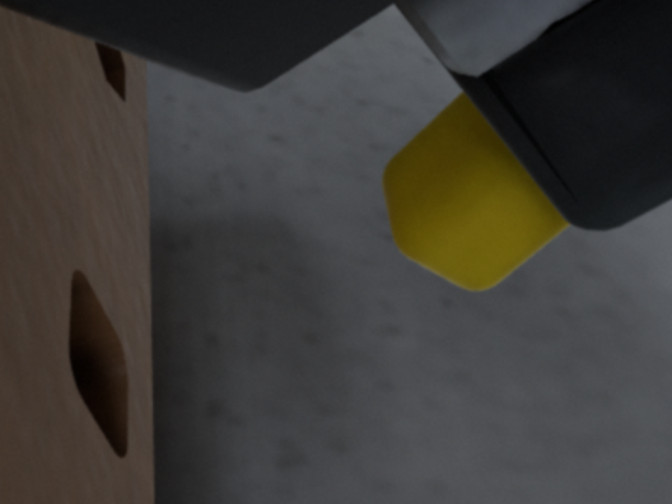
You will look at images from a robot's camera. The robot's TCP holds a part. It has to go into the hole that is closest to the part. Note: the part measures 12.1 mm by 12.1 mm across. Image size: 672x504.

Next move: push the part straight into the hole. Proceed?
No. Tilt the part's rear end 24° down in the image and 28° away from the camera, pivoting on its leading end. Move the part 3.8 mm down in the image and 3.5 mm towards the camera. Then push it straight in.

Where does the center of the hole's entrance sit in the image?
(100, 363)

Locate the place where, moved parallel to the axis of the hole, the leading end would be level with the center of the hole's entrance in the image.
(100, 320)

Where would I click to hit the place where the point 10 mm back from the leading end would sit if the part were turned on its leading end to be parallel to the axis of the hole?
(532, 212)
